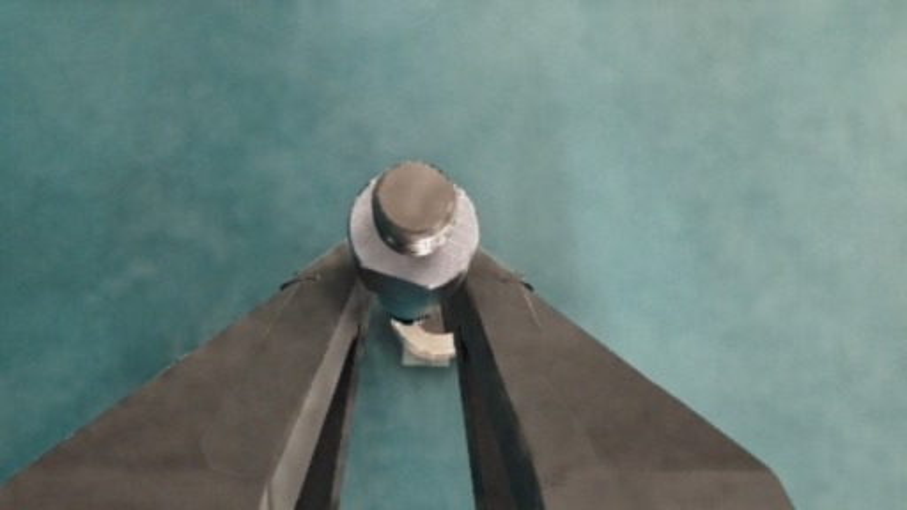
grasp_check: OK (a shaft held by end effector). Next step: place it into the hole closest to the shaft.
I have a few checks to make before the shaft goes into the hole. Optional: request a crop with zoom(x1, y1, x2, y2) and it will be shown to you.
zoom(270, 160, 510, 400)
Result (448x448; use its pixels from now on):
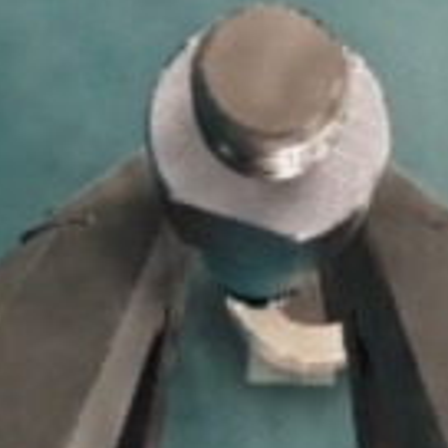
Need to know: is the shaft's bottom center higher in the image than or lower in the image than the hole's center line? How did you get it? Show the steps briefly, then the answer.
Bottom at (261, 269), hole at (316, 271)
Gap along the axis ≈ 8.0 mm
Pushed straight in, it lands at (260, 283)
Its miss has a component of 13.5 px down in the image
Scale that way ≈ 7.08 px/mm
Offset = 13.5 / 7.08 = 1.9 mm
=> lower
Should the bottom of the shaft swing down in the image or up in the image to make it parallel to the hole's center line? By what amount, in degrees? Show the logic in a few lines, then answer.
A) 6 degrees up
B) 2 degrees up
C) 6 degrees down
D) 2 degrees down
Bottom at (261, 269)
50 mm back along its center line: (268, 147)
If it were straight, that would be at (272, 125)
The difference has a component of 21.8 px down in the image
At about 10.82 px/mm, that's 21.8 / 10.82 = 2.0 mm
Its upper end leans asin(2.0 / 50) = 2° that way, so its bottom points up in the image
=> D
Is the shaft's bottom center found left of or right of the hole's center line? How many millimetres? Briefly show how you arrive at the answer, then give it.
Bottom at (261, 269), hole at (316, 271)
Gap along the axis ≈ 8.0 mm
Pushed straight in, it lands at (260, 283)
Its miss has a component of 56.6 px left
Scale that way ≈ 7.26 px/mm
Offset = 56.6 / 7.26 = 7.8 mm
=> left, 7.8 mm
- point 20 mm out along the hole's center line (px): (328, 230)
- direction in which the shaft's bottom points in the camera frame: [-0.08, 0.29, 0.95]
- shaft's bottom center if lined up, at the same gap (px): (321, 256)
